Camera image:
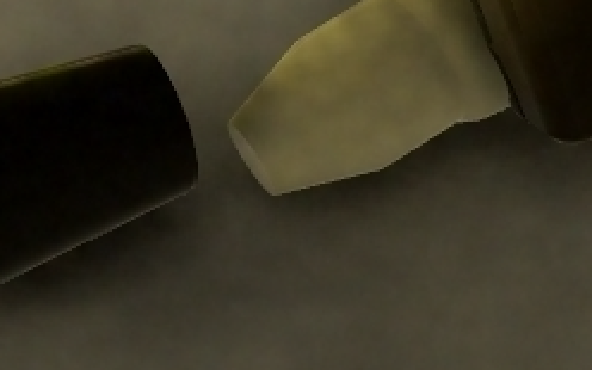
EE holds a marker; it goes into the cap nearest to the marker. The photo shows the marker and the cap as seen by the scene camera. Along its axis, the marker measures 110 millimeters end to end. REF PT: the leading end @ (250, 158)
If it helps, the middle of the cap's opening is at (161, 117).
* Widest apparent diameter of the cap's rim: 152 px
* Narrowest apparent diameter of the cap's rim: 37 px
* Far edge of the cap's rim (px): (145, 125)
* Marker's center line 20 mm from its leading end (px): (424, 50)
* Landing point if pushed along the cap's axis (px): (189, 182)
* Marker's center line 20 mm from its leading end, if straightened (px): (432, 89)

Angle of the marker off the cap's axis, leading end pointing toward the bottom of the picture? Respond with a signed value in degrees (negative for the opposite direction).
11

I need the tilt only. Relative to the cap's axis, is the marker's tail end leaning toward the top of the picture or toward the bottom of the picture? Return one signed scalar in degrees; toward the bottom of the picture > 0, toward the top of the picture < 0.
-11

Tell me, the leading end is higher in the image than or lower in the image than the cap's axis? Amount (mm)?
Lower, 6.6 mm

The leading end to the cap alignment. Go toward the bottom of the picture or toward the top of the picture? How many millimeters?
Up, 6.6 mm

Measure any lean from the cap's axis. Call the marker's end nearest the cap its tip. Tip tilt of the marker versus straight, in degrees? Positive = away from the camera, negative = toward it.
+8°

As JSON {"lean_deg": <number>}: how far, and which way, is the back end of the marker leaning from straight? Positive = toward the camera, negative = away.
{"lean_deg": 8}
